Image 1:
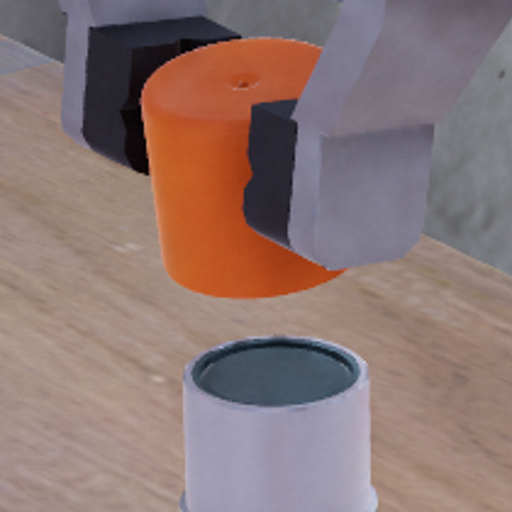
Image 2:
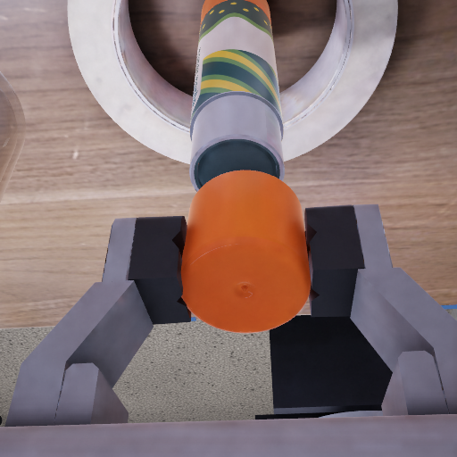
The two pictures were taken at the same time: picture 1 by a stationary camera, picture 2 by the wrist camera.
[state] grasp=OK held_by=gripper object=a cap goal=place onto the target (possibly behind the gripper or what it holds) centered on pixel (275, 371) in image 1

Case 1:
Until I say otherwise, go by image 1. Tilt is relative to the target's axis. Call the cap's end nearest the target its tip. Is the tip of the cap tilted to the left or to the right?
The tip is tilted to the right.

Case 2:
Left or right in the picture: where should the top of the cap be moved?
Right

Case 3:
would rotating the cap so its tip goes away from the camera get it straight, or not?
no

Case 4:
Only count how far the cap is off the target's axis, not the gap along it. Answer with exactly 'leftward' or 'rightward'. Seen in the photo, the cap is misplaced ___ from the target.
leftward

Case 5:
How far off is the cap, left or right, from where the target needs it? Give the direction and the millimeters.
1 mm left

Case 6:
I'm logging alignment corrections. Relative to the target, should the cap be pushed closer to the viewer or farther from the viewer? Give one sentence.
It should be pushed closer to the viewer.

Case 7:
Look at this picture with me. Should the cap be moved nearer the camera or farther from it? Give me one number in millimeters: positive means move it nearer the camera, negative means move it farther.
+2 mm
